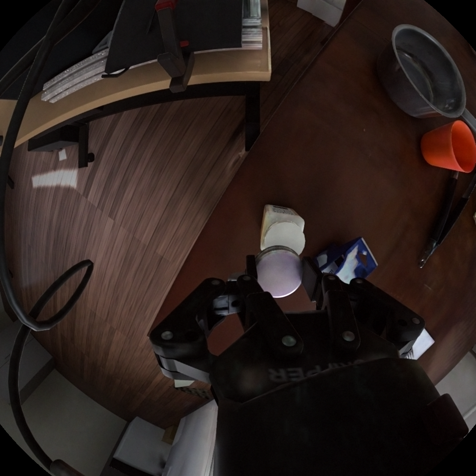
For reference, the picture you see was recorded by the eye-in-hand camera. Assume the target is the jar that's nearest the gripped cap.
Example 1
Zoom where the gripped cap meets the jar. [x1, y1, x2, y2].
[200, 200, 330, 330]
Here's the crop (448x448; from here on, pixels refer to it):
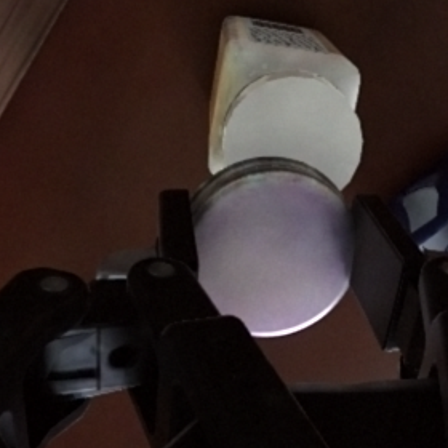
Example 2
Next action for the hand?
Swing the gripped cap's back end 6 degrees to the left, pivoting on its leading end. Move the gripped cap 13.4 mm to the right and 13.6 mm nearer to the camera. Then slide it straight on.
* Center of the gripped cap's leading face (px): (265, 241)
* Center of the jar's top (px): (293, 146)
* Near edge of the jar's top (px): (275, 78)
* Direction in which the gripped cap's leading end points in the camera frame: [0.02, -0.23, 0.97]
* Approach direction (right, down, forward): [0.10, -0.27, 0.96]
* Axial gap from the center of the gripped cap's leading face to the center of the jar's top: 26.0 mm
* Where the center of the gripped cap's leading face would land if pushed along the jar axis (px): (258, 203)
